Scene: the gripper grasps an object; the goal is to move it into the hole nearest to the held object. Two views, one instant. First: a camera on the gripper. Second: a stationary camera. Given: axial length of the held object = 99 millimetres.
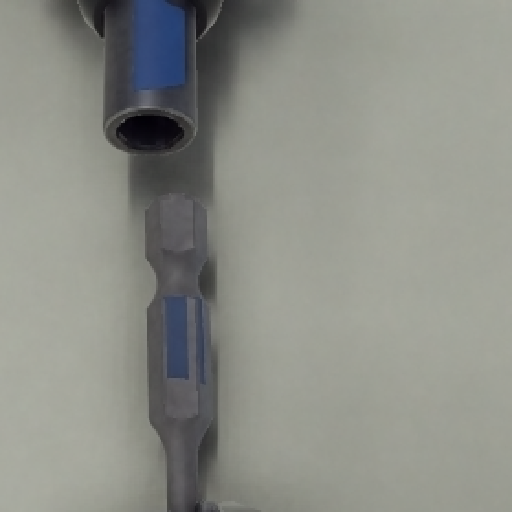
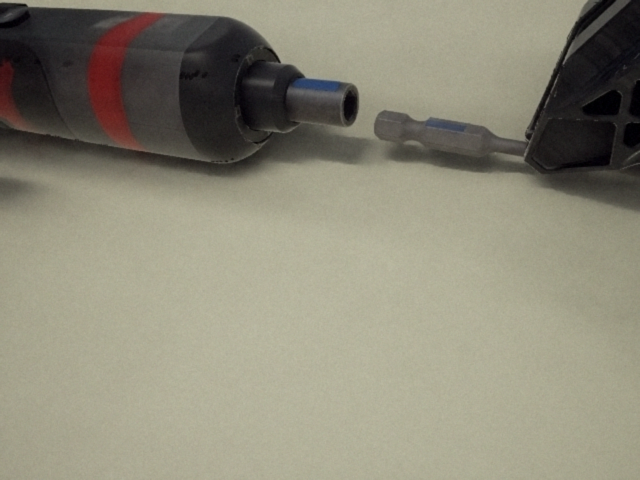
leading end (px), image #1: (175, 201)
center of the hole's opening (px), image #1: (150, 133)
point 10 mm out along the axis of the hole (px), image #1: (149, 216)
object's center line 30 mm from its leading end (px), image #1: (181, 462)
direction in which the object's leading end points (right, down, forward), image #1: [-0.02, -0.98, 0.21]
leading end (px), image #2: (377, 124)
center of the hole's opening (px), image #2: (350, 105)
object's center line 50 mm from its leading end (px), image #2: (595, 161)
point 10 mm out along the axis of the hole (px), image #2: (390, 109)
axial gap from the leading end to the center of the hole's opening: 5 mm
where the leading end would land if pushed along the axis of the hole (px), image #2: (360, 122)
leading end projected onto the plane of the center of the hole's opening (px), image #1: (175, 165)
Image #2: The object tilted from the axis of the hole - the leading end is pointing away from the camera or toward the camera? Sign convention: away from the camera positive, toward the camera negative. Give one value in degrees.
-4
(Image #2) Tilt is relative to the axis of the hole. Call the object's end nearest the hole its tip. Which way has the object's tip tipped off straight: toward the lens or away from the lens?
Toward the lens, by 4°.
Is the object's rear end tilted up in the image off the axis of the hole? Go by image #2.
no
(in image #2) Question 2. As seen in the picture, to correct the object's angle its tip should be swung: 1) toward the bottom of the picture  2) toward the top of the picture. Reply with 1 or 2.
1
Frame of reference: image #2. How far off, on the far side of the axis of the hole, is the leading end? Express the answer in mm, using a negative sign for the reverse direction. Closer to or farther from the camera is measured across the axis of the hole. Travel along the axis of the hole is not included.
7
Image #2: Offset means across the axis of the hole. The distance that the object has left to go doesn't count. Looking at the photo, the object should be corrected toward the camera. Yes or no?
Yes
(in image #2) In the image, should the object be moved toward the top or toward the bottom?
Top
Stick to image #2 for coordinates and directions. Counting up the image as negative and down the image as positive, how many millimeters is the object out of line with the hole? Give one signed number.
+4 mm
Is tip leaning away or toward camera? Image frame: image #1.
toward
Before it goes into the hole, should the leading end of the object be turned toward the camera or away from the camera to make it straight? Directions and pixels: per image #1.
away
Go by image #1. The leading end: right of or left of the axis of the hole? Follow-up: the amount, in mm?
right, 3 mm
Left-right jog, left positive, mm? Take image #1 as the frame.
3 mm
